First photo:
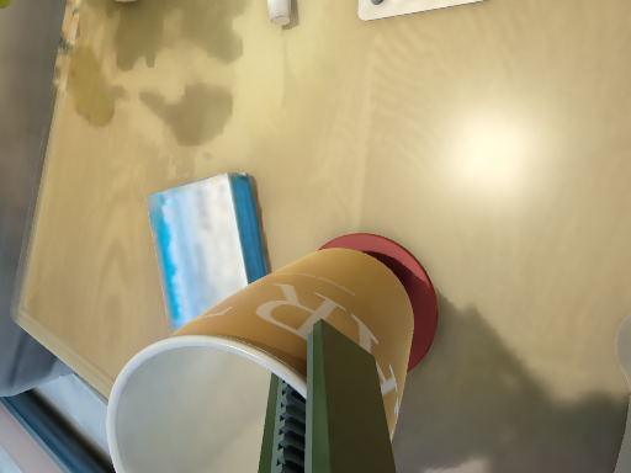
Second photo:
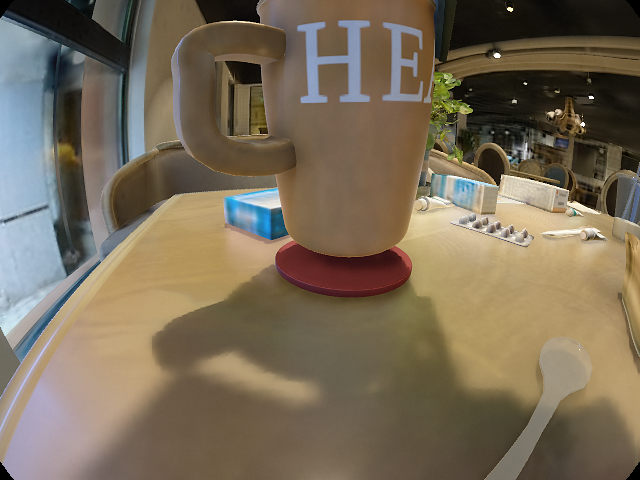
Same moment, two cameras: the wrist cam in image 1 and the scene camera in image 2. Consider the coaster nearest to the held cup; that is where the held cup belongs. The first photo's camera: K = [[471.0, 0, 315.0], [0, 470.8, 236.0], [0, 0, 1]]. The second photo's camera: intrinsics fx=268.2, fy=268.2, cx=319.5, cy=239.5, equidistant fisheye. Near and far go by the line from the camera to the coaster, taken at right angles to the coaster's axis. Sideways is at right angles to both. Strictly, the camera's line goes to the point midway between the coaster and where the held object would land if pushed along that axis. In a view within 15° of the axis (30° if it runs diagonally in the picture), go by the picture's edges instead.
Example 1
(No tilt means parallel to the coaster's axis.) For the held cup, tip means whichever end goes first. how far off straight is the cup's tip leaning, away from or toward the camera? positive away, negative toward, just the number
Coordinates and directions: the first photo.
+2°
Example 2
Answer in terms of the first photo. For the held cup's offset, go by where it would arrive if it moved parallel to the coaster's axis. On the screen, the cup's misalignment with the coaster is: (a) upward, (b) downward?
(a) upward
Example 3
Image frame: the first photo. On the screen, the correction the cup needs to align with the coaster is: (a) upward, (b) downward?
(b) downward
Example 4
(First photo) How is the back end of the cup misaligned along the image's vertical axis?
Tilted down
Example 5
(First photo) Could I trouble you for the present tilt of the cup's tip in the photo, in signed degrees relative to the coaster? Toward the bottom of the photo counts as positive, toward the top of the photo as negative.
-12°
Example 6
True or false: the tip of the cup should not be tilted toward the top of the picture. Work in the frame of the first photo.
True
